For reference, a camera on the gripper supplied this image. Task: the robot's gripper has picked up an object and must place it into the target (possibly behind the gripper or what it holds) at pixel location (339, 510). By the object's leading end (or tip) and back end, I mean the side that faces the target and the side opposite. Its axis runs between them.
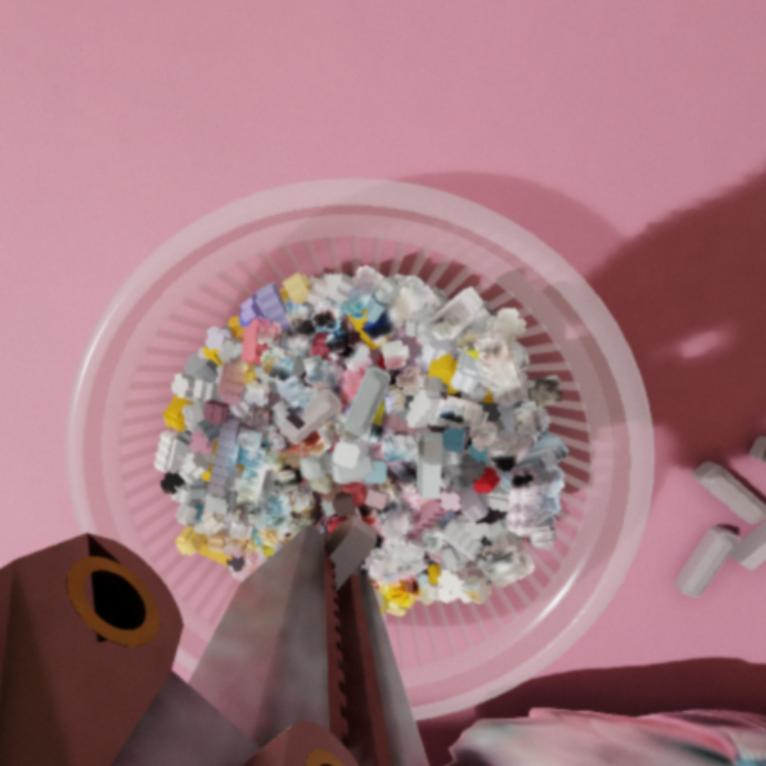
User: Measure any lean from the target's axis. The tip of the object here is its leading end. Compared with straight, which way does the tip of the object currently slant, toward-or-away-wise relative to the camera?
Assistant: Away from the camera

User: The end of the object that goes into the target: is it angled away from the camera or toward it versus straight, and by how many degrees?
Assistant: Away from the camera, 4.3°

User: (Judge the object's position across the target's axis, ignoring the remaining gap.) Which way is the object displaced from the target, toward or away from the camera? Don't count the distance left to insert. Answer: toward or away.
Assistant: toward
